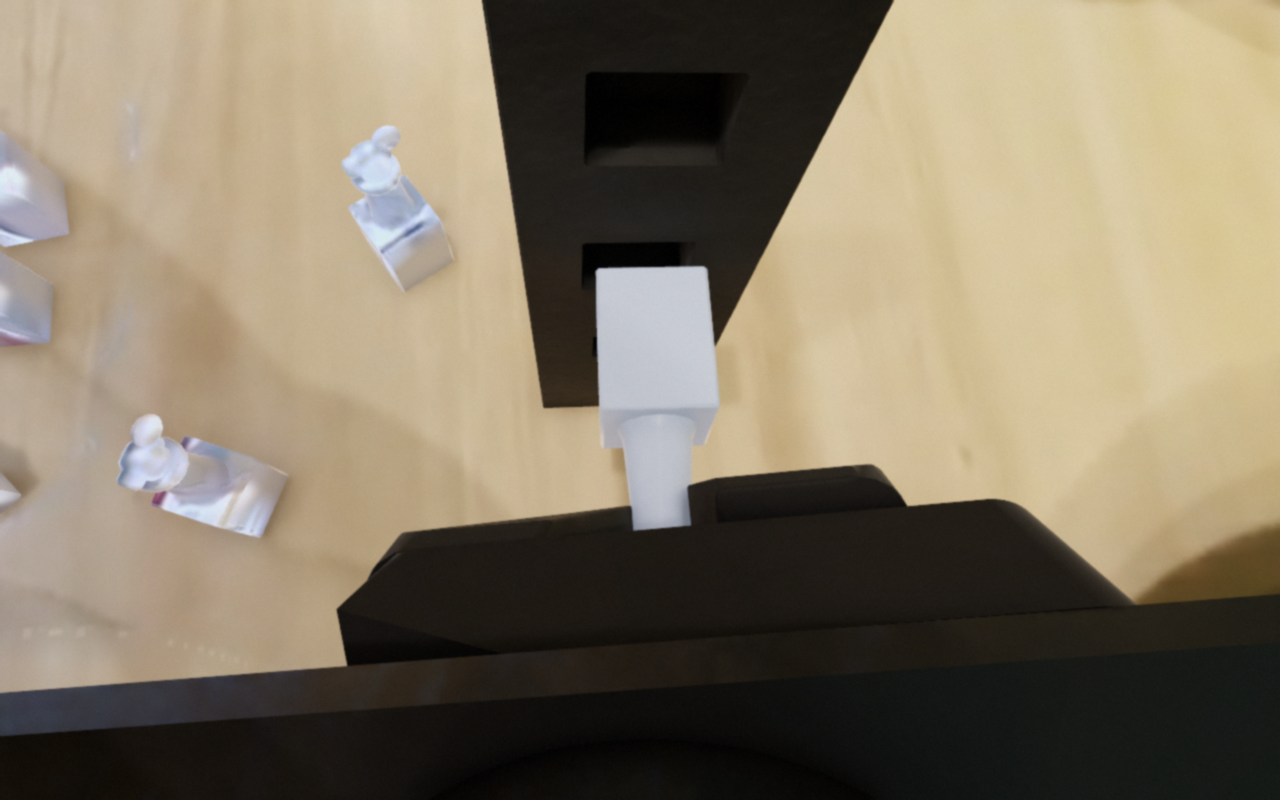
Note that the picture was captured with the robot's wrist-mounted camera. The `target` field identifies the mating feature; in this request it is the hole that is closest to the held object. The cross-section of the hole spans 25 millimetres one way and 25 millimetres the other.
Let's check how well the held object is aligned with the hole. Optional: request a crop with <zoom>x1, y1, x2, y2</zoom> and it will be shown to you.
<zoom>380, 130, 900, 650</zoom>
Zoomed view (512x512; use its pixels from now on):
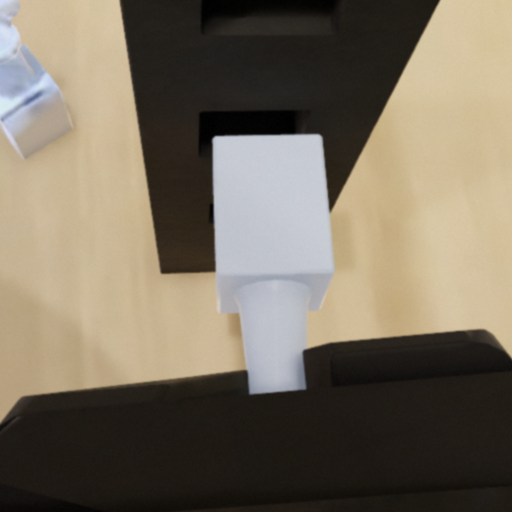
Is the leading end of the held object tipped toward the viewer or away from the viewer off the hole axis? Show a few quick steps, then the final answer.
If it were straight, the held object would be seen about 67° from end-on
It's seen about 59° from end-on
Its rear end leans 67 - 59 = 8° toward the viewer, so its leading end points away from the viewer
Final answer: Away
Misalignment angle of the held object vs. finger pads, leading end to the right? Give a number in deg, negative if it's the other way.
1
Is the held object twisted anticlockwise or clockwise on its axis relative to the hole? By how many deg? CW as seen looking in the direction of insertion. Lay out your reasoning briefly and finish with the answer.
Across its leading end, its midline runs from [212, 162] to [315, 160]
Matched to the hole, that would run from [212, 161] to [315, 161]
So it's rolled about 2° anticlockwise
Final answer: Anticlockwise, 2°
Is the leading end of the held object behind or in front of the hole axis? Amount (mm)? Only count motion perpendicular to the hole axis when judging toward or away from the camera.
In front, 1.7 mm
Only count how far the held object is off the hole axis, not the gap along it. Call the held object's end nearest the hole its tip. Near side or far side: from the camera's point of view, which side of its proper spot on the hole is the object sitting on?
Near side
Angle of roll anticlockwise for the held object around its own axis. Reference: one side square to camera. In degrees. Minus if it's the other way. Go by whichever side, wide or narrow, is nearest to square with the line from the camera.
-5
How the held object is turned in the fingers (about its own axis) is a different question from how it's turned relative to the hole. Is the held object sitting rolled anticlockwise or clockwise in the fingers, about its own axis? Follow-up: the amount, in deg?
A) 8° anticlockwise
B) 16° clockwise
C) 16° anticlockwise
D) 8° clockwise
D
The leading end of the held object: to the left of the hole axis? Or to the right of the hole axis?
Right
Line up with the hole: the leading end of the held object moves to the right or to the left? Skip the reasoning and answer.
Left
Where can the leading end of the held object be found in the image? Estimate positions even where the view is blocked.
[264, 161]
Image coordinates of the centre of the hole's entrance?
[251, 135]
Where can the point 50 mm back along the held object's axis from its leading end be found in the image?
[277, 371]
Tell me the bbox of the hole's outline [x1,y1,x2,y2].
[198, 109, 311, 157]
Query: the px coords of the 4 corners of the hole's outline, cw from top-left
[199, 111], [311, 109], [296, 155], [198, 157]
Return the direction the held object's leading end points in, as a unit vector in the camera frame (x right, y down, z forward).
[-0.05, -0.92, 0.39]
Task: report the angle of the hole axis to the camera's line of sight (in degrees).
65°
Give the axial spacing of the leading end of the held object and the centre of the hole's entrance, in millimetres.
7.7 mm
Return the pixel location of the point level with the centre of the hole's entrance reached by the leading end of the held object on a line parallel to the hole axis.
[262, 131]
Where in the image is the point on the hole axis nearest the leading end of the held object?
[253, 165]
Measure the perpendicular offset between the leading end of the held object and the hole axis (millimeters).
3.2 mm
